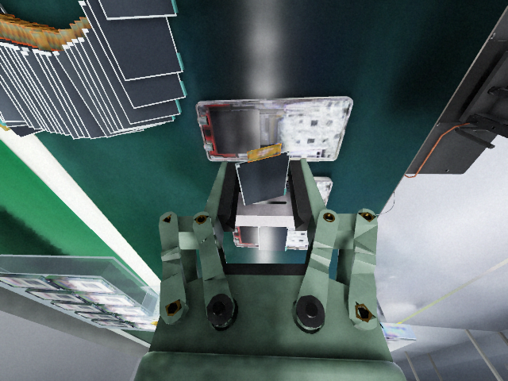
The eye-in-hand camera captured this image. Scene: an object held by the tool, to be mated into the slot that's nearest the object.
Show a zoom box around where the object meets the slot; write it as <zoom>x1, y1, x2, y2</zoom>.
<zoom>200, 130, 300, 230</zoom>
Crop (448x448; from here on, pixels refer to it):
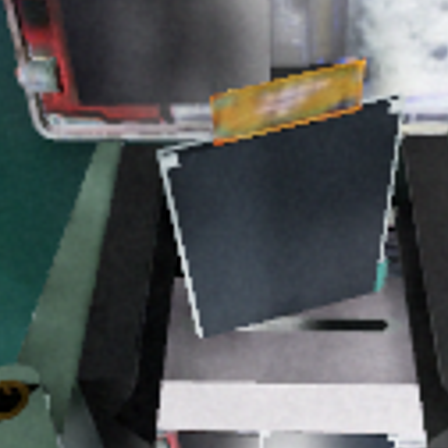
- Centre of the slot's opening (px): (290, 324)
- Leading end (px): (292, 311)
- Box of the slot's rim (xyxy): [193, 317, 389, 332]
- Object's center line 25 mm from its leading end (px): (290, 249)
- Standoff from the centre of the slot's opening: 1.8 mm
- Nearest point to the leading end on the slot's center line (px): (290, 322)
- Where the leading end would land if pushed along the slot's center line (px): (292, 314)
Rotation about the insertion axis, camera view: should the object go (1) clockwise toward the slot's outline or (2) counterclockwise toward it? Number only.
1
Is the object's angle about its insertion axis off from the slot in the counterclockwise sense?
Yes.
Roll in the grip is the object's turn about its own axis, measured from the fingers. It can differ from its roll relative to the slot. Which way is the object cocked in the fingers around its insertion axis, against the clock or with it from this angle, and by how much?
Against the clock, 16.2°
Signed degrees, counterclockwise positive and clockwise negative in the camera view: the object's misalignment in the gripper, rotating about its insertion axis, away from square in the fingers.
16.2°
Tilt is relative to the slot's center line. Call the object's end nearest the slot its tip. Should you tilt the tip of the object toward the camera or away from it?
away
